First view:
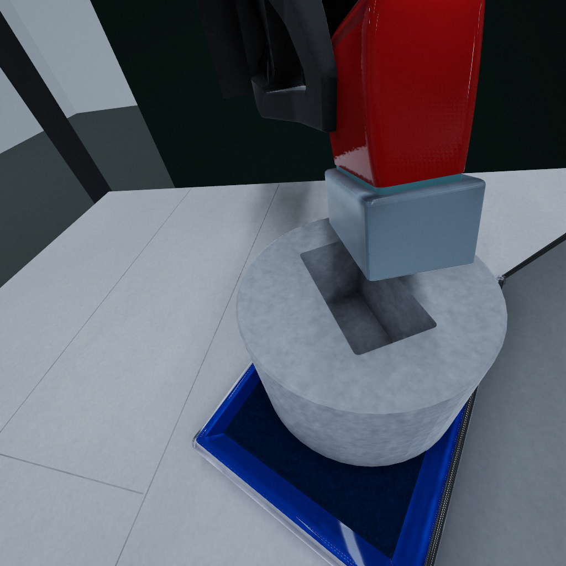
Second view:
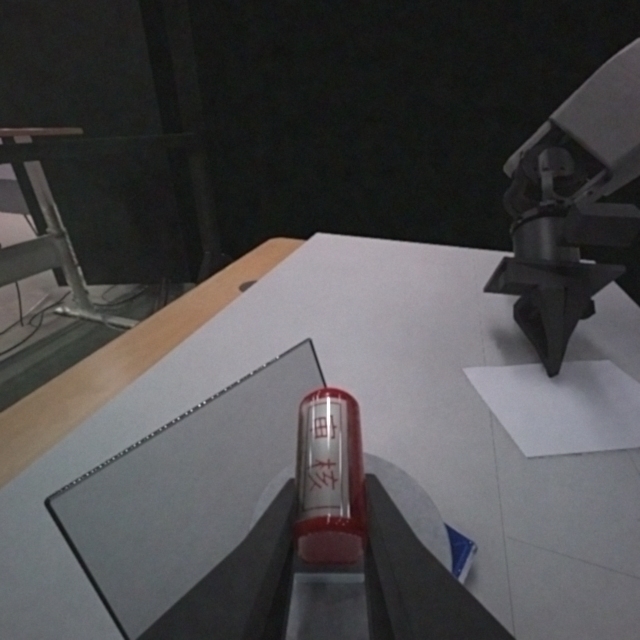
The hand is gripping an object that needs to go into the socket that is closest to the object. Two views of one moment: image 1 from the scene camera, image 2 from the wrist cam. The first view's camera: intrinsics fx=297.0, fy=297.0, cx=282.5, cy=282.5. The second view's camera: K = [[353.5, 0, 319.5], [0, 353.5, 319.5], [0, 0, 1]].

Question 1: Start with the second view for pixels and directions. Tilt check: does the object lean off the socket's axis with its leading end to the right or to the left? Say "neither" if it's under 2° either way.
neither
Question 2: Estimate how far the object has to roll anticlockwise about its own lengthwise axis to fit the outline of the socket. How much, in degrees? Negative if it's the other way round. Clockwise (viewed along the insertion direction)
11
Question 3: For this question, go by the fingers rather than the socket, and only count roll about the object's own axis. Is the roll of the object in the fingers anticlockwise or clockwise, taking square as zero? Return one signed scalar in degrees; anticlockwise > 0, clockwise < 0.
3
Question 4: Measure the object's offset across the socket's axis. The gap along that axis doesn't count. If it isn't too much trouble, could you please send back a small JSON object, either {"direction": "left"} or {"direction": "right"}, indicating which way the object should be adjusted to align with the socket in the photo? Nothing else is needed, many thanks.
{"direction": "right"}
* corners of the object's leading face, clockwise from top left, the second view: (300, 450), (356, 450), (364, 582), (294, 582)
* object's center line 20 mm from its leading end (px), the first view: (384, 163)
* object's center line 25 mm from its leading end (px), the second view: (329, 485)
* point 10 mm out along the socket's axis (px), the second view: (348, 515)
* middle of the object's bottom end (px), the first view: (385, 238)
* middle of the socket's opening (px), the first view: (357, 284)
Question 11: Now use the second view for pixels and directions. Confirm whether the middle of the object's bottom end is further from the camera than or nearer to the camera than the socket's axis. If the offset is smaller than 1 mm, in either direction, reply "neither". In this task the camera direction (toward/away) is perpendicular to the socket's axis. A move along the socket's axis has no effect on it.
nearer
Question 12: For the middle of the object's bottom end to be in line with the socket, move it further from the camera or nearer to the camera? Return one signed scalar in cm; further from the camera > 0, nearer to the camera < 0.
0.19
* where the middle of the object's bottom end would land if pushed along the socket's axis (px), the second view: (327, 532)
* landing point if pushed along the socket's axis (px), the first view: (380, 277)
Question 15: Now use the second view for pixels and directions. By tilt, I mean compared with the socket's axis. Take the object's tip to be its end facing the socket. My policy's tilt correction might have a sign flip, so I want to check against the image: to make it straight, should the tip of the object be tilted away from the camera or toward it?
The tip should be tilted toward the camera.
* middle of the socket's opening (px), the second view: (347, 529)
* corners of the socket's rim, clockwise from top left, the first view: (298, 254), (359, 234), (438, 325), (355, 356)
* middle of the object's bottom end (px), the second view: (328, 508)
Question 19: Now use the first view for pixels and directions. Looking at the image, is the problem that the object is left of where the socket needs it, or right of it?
It's right of it.
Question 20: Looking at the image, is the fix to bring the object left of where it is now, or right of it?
The fix is to bring it left.
